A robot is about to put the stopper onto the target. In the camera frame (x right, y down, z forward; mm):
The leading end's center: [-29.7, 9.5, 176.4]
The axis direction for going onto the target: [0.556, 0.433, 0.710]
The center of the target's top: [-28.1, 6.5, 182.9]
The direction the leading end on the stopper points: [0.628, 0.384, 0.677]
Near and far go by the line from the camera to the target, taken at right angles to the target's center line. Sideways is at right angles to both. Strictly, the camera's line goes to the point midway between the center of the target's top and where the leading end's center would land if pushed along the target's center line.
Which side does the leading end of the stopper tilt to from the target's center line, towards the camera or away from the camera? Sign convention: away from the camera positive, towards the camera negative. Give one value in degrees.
-3
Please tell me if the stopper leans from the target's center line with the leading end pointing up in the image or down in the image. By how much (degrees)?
up, 4 deg
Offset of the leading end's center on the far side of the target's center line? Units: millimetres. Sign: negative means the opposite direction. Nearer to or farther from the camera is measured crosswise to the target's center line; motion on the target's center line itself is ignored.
-4.3
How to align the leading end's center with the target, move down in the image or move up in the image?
up
